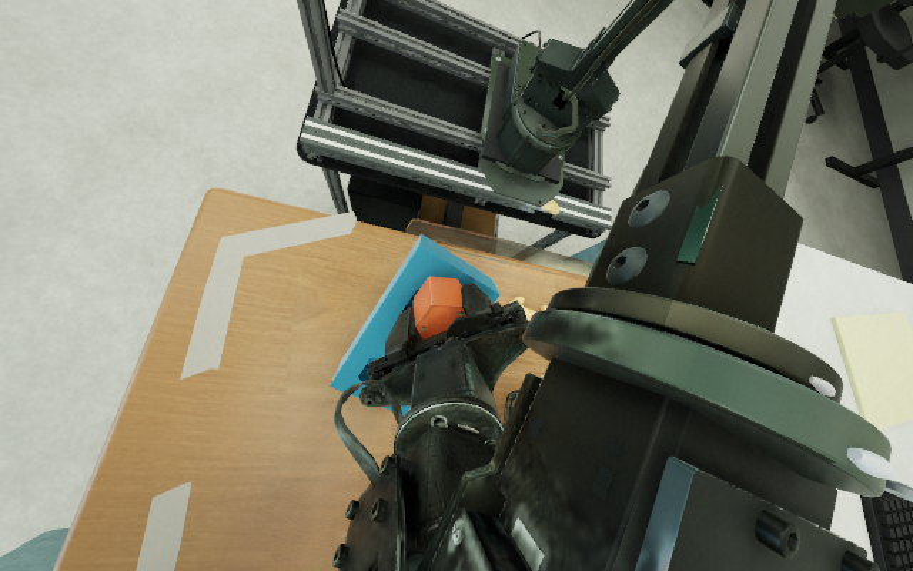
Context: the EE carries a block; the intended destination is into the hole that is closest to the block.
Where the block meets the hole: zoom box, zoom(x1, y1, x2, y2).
zoom(370, 210, 530, 370)
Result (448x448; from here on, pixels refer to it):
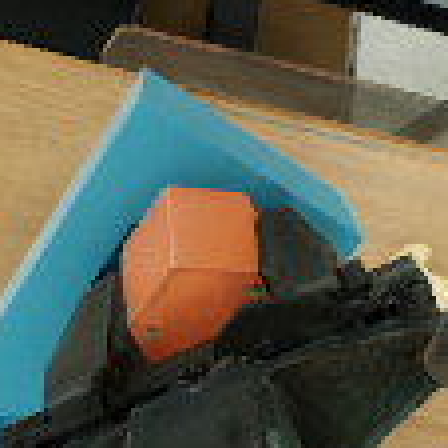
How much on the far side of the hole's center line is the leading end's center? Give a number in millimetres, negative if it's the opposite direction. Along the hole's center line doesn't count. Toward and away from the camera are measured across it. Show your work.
Leading end at x=200, y=249, hole at x=170, y=289
Gap along the axis ≈ 4.8 mm
Pushed straight in, it lands at x=199, y=242
Its miss has a component of 46.4 px nearer to the camera
Scale that way ≈ 3.04 px/mm
Offset = 46.4 / 3.04 = 15.3 mm
Answer: -15.3
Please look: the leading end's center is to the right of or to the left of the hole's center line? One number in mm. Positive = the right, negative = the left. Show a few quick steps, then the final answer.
Leading end at x=200, y=249, hole at x=170, y=289
Gap along the axis ≈ 4.8 mm
Pushed straight in, it lands at x=199, y=242
Its miss has a component of 31.5 px to the right
Scale that way ≈ 3.4 px/mm
Offset = 31.5 / 3.4 = 9.3 mm
Answer: 9.3
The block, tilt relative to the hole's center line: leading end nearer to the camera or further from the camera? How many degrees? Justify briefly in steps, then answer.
Leading end at x=200, y=249
30 mm back along its center line: x=210, y=313
If it were straight, that would be at x=204, y=303
The difference has a component of 10.9 px further from the camera
At about 3.51 px/mm, that's 10.9 / 3.51 = 3.1 mm
Its tail end leans asin(3.1 / 30) = 6° that way, so its leading end points nearer to the camera
Answer: 6° nearer
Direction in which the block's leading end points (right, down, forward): [-0.13, -0.49, 0.86]
